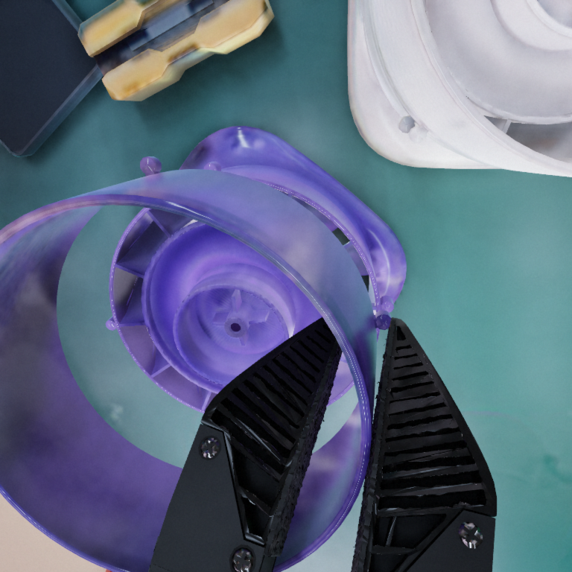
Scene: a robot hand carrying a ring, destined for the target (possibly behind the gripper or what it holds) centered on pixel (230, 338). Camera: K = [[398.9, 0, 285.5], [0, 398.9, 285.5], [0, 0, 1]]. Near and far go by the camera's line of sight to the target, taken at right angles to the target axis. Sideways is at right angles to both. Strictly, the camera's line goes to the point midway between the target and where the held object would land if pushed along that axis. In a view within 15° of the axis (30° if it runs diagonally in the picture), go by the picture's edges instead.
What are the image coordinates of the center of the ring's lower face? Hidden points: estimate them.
(206, 343)
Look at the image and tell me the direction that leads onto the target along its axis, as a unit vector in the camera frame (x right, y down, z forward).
[0.13, -0.40, 0.91]
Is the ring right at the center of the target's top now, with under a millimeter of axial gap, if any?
no
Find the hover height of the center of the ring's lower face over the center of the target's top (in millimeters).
14.7 mm
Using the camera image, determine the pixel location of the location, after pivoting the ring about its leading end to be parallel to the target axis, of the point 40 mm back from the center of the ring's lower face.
(163, 416)
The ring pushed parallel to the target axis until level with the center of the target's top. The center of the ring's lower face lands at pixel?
(217, 324)
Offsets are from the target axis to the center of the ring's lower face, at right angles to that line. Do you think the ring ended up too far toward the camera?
Yes
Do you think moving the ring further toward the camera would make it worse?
Yes
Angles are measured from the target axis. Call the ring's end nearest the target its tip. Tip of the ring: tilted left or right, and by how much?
Right by 3.9°
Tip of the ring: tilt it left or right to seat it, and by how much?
Left by 3.9°
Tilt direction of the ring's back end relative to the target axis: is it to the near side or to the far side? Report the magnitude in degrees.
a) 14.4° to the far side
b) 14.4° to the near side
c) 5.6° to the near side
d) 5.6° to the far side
c
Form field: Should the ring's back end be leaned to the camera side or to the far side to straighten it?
The back end should be leaned 5.6° to the far side.
